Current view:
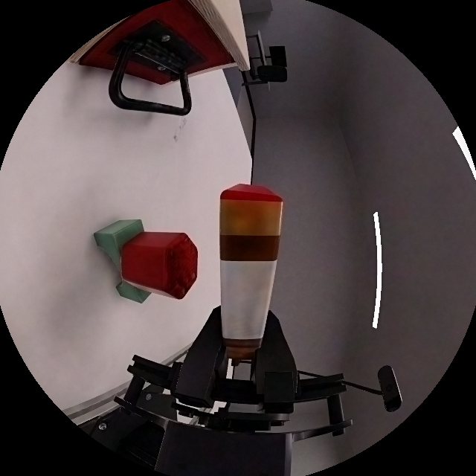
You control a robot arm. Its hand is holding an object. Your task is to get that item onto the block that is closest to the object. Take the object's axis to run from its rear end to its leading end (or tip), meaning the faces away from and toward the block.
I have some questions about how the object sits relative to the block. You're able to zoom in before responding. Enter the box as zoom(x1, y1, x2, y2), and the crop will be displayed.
zoom(90, 130, 380, 420)
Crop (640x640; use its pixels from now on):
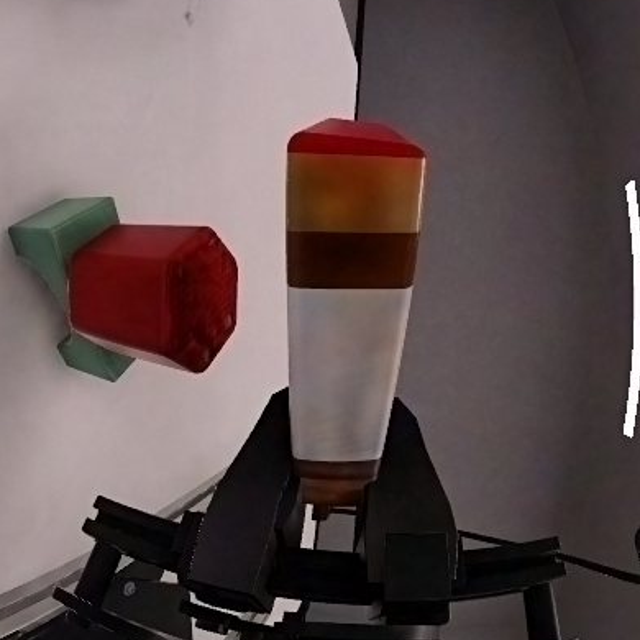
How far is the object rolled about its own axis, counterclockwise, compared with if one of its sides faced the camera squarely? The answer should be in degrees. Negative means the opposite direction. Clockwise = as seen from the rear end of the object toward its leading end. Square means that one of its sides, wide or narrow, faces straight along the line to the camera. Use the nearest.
33
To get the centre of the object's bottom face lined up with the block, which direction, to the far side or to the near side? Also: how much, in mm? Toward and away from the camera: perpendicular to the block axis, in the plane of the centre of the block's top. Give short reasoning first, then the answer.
Leading end at (306, 309), block at (208, 300)
Gap along the axis ≈ 34.9 mm
Pushed straight on, it lands at (170, 293)
Its miss has a component of 38.3 px to the near side
Scale that way ≈ 2.09 px/mm
Offset = 38.3 / 2.09 = 18.3 mm
Final answer: far side, 18.3 mm
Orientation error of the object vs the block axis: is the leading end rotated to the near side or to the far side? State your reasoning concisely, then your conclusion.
If it were straight, the object would be seen about 73° from end-on
It's seen about 84° from end-on
Its rear end leans 84 - 73 = 11° to the far side, so its leading end points to the near side
Final answer: near side
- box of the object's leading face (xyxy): [281, 114, 322, 506]
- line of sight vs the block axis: 58 degrees
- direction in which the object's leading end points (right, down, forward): [-1.00, -0.06, 0.07]
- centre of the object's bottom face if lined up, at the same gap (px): (326, 313)
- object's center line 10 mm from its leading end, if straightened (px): (353, 313)
